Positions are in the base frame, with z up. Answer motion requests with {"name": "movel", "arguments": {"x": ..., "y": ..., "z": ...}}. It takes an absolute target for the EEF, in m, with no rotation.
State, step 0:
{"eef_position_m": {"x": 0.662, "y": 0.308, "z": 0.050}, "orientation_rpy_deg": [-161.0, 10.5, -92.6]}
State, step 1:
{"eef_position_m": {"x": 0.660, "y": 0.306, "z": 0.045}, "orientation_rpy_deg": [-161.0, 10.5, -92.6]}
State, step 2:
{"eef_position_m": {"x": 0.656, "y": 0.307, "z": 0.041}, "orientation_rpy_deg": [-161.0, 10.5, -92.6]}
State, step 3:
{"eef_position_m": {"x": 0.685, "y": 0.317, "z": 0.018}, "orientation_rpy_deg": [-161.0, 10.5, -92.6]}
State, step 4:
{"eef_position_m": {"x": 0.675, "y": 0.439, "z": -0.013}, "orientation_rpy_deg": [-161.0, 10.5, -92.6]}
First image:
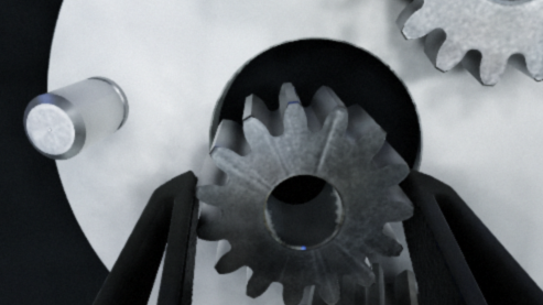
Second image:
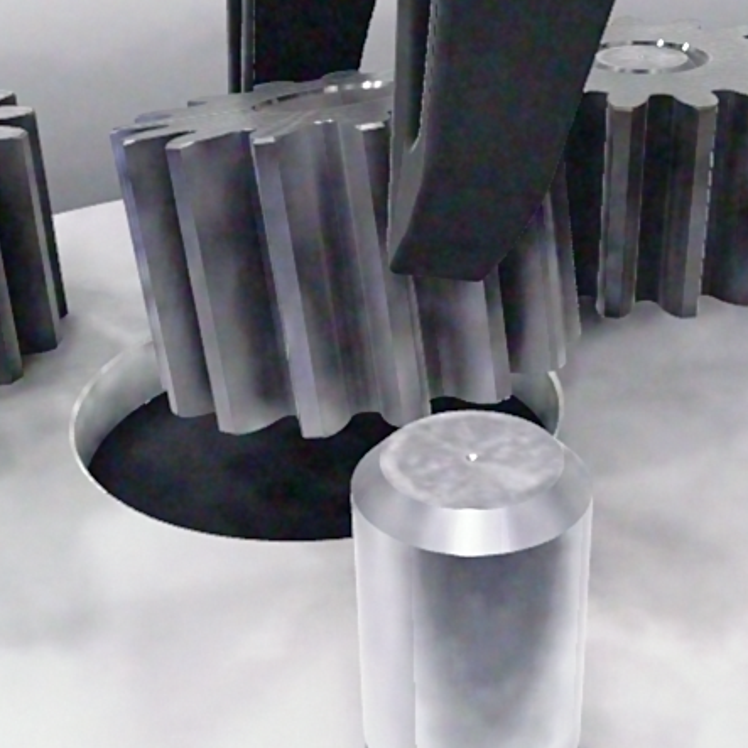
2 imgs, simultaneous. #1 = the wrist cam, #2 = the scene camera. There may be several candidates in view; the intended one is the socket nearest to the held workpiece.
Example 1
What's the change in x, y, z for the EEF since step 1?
{"x": 0.015, "y": 0.133, "z": -0.058}
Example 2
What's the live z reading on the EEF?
-0.013
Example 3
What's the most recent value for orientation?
[-161.0, 10.5, -92.6]
